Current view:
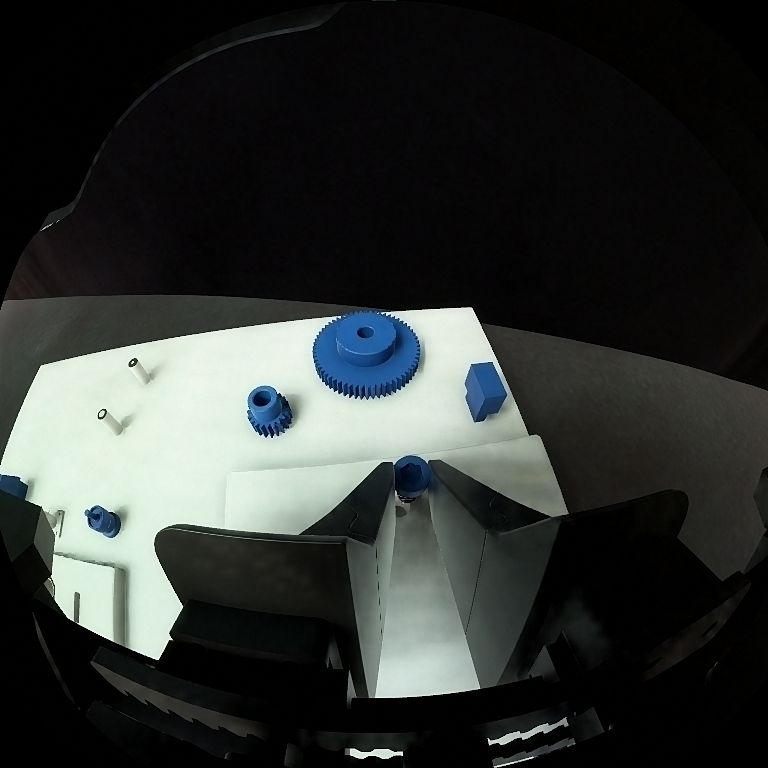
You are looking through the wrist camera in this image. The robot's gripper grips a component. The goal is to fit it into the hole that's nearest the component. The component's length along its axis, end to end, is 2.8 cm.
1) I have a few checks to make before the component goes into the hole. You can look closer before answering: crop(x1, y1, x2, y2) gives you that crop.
crop(380, 440, 480, 540)
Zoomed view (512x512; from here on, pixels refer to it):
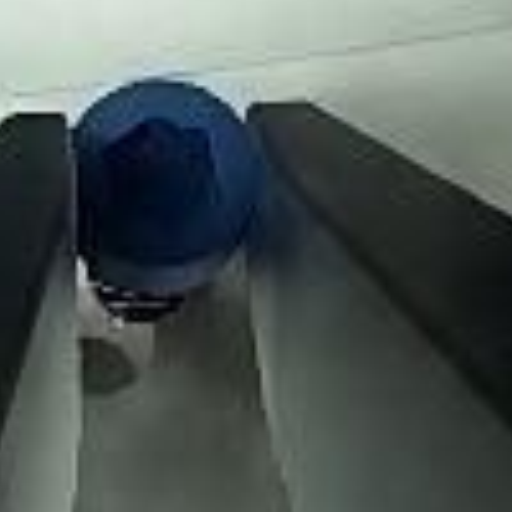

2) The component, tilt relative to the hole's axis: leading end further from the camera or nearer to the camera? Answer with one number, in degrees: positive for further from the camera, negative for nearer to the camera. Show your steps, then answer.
If it were straight, the component would be seen about 19° from end-on
It's seen about 14° from end-on
Its top leans 19 - 14 = 5° nearer to the camera, so its leading end points further from the camera
Answer: 5

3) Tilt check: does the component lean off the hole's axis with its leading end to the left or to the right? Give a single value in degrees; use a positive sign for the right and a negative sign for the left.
1

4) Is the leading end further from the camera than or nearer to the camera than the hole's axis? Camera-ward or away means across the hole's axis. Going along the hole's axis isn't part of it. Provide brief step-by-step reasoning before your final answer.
Leading end at (139, 274), hole at (97, 339)
Gap along the axis ≈ 6.1 mm
Pushed straight in, it lands at (132, 297)
Its miss has a component of 48.8 px further from the camera
Scale that way ≈ 11.61 px/mm
Offset = 48.8 / 11.61 = 4.2 mm
Answer: further
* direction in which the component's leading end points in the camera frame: [0.01, 0.53, 0.85]
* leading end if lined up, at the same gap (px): (102, 317)
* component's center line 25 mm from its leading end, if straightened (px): (171, 151)
